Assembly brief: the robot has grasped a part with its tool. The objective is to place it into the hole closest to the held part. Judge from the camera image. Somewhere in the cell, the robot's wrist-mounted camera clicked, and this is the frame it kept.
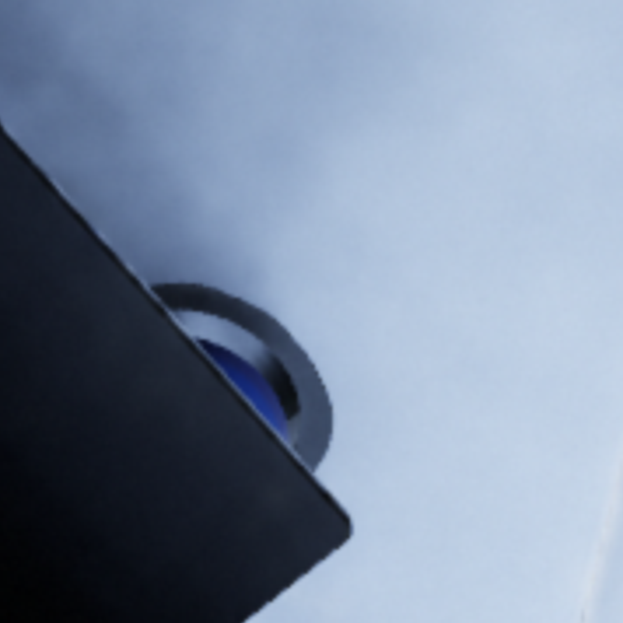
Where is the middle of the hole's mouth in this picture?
[192, 403]

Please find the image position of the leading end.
[187, 423]

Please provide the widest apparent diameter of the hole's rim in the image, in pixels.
221

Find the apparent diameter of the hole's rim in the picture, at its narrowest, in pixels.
175

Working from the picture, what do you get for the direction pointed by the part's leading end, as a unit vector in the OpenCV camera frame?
[0.25, -0.53, 0.81]

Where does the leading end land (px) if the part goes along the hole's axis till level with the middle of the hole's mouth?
[197, 399]

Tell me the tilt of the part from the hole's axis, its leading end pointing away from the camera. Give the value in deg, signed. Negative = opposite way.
3

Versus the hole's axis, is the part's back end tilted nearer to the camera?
Yes
